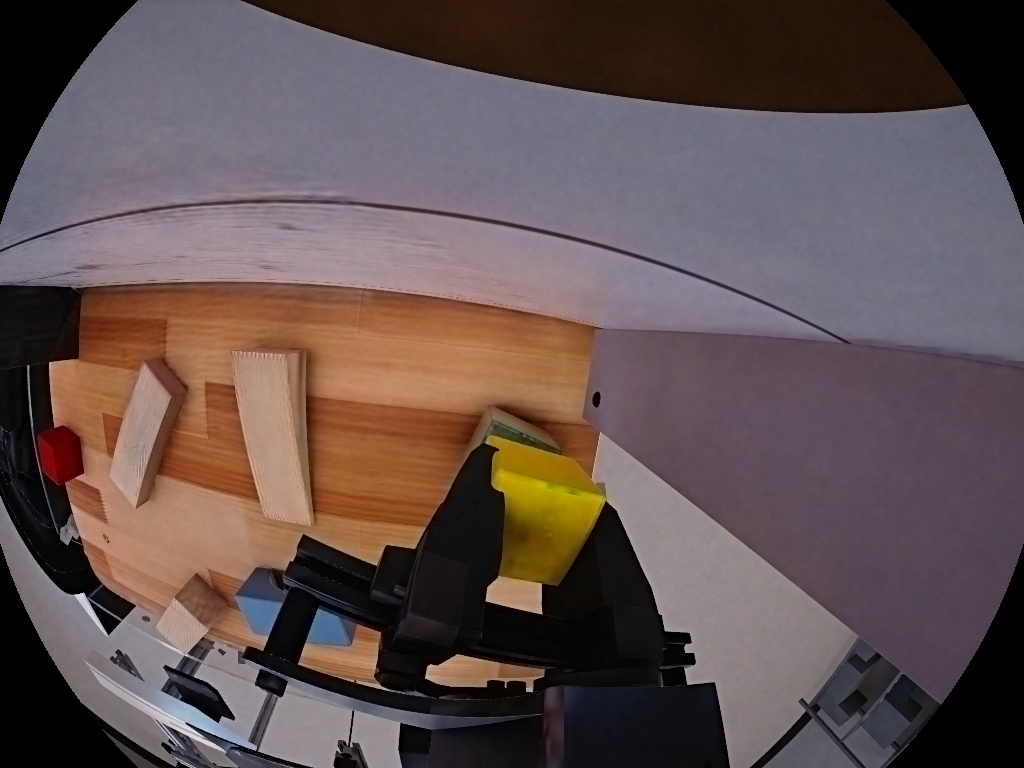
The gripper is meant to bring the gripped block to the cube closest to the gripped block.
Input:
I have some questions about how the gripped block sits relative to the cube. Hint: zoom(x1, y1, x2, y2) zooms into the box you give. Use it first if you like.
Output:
zoom(360, 290, 610, 540)
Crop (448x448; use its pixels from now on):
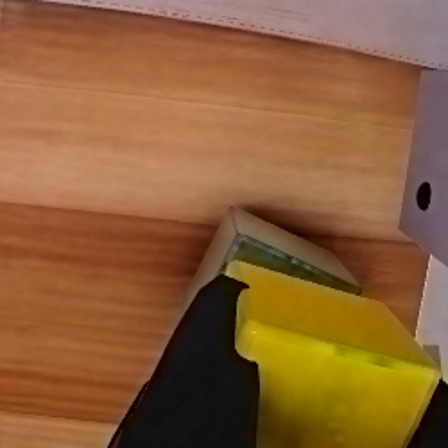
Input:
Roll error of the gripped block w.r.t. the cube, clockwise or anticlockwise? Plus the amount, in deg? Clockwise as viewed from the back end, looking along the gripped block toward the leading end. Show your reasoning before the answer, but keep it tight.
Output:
Across its leading end, its midline runs from (203, 333) to (357, 373)
Matched to the cube, that would run from (207, 324) to (352, 382)
So it's rolled about 8° anticlockwise
Final answer: 8° anticlockwise
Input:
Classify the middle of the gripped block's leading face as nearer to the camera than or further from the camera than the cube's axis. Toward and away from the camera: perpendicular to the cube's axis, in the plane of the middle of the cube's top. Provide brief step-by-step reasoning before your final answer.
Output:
Leading end at (282, 355), cube at (272, 322)
Gap along the axis ≈ 24.1 mm
Pushed straight on, it lands at (265, 307)
Its miss has a component of 17.1 px nearer to the camera
Scale that way ≈ 4.39 px/mm
Offset = 17.1 / 4.39 = 3.9 mm
Final answer: Nearer
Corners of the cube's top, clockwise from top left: (238, 231), (366, 289), (303, 403), (177, 353)
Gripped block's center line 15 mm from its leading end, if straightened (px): (296, 395)
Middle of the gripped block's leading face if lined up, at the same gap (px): (290, 373)
